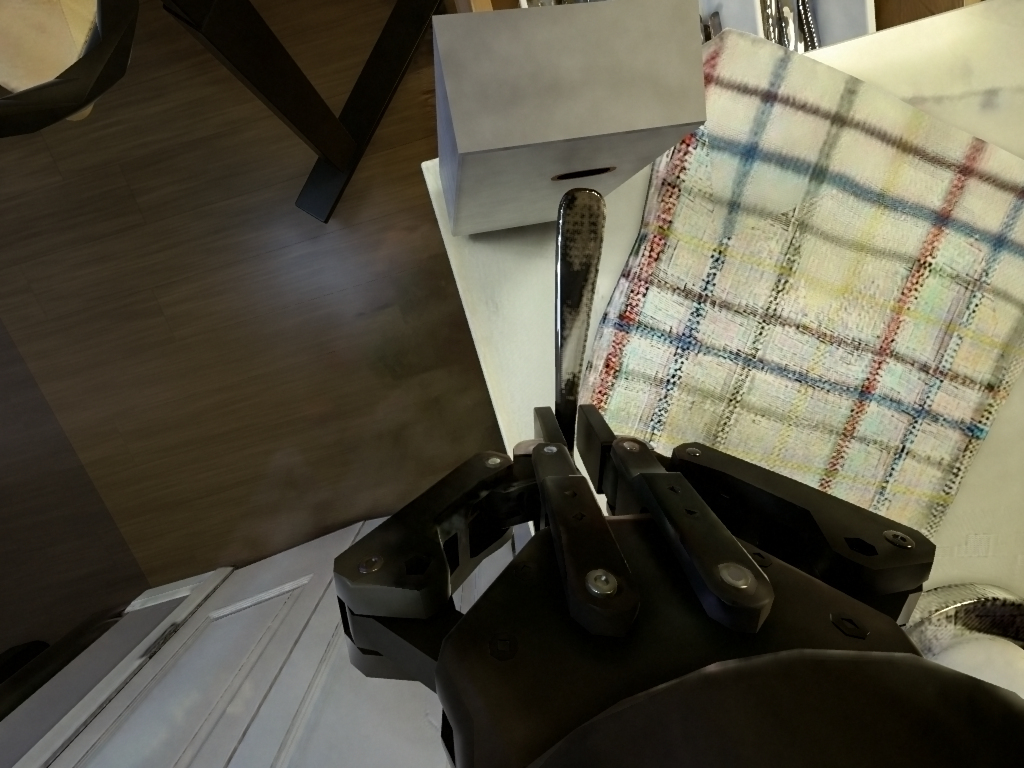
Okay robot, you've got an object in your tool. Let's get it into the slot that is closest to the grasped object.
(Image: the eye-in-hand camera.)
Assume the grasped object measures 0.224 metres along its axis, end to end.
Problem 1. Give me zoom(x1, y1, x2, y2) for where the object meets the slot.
zoom(480, 140, 720, 380)
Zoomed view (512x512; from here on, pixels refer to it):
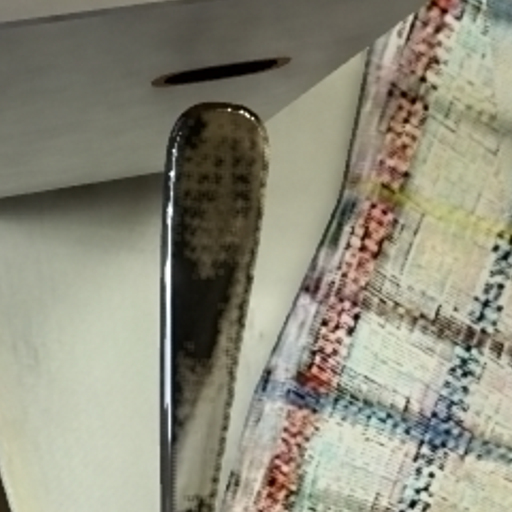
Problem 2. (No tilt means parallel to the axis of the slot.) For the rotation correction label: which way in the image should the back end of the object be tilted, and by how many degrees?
Right, 13°
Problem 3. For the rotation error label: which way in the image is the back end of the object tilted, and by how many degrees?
Left, 13°
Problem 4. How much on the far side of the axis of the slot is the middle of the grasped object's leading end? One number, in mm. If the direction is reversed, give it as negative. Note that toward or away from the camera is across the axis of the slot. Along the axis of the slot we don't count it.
-1.8
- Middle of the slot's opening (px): (220,72)
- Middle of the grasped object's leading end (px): (223,102)
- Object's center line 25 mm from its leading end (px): (210,251)
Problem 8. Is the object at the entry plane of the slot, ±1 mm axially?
No
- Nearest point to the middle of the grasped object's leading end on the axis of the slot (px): (225,104)
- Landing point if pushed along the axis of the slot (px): (218,70)
